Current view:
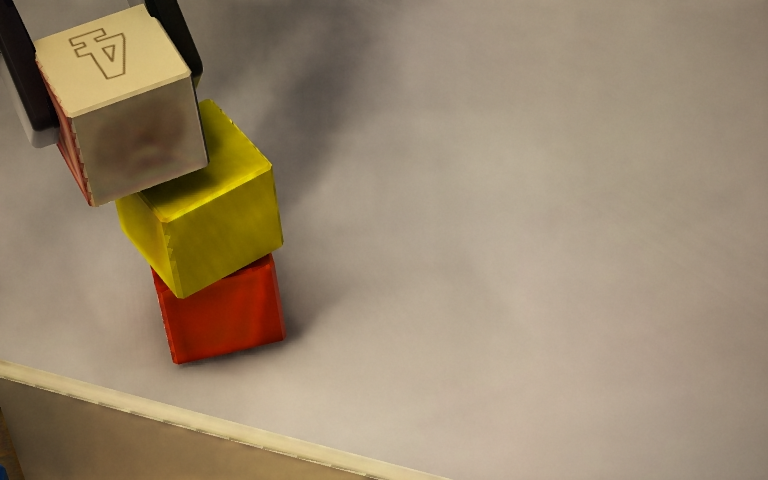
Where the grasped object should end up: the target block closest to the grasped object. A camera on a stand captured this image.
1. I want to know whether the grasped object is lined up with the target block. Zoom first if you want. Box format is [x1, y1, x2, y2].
[0, 0, 440, 440]
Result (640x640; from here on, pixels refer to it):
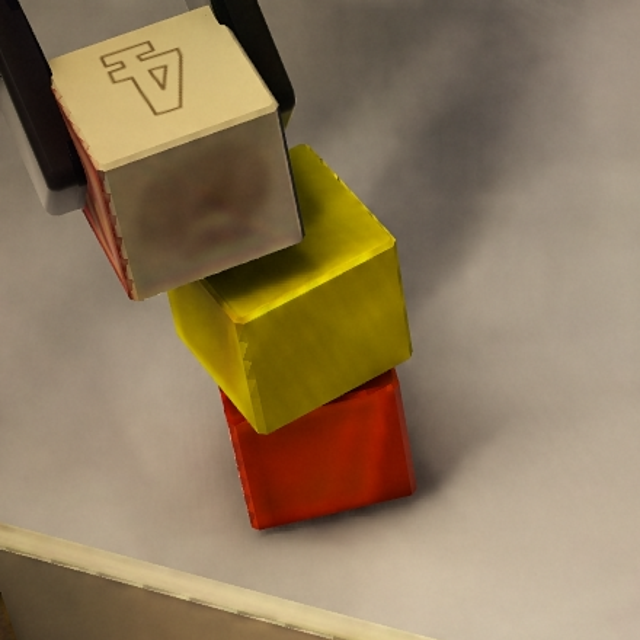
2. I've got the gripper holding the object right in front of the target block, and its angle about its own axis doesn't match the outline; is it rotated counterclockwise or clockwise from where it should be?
It's rotated 9° clockwise from where it should be.
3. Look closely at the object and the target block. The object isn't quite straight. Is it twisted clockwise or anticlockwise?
clockwise
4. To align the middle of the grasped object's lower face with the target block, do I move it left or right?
right
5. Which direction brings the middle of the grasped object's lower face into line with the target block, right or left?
right
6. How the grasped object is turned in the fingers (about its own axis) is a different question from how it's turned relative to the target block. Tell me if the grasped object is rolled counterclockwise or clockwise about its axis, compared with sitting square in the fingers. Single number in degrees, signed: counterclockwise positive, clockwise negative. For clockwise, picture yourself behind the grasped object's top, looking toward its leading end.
0
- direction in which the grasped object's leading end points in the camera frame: [0.09, 0.71, 0.70]
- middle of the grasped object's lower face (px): [189, 219]
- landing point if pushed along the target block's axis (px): [195, 244]
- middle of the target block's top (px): [271, 228]
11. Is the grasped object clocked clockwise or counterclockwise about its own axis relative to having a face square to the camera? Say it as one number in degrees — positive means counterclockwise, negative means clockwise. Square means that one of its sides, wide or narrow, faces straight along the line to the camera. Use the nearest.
11
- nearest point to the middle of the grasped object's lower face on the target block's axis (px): [266, 203]
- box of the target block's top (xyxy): [145, 137, 400, 324]
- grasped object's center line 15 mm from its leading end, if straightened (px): [174, 151]
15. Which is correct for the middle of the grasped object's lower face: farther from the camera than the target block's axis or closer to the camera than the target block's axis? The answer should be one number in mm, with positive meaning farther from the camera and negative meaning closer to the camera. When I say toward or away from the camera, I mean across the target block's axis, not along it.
-0.1
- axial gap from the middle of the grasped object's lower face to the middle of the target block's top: 5.6 mm
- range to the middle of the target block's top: 51.7 cm
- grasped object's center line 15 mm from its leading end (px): [173, 149]
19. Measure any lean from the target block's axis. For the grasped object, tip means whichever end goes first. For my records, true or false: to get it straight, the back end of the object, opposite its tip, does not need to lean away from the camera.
True
